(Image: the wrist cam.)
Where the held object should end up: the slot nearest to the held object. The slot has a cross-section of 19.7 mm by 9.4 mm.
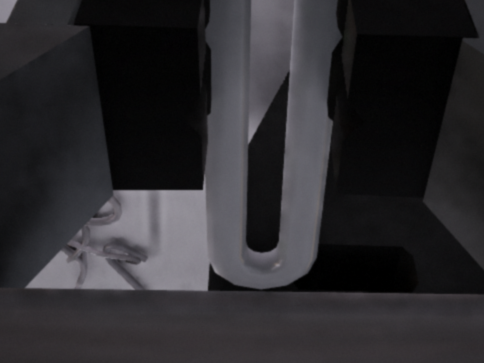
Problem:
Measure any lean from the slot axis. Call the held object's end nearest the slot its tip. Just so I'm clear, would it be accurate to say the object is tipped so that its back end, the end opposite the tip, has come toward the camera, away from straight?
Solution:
Yes
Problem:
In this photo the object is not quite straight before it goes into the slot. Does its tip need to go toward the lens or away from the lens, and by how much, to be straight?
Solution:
Toward the lens, 4°
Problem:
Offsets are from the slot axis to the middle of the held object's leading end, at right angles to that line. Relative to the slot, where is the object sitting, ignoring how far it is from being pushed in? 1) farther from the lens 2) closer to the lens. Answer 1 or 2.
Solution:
2
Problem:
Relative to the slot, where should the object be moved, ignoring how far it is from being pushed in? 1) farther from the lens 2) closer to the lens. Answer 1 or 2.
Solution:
1
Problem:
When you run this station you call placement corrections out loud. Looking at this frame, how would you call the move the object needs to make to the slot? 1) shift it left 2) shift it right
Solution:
2
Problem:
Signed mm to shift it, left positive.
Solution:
-12.7 mm
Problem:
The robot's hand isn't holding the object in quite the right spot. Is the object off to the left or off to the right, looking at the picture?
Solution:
It's off to the left.
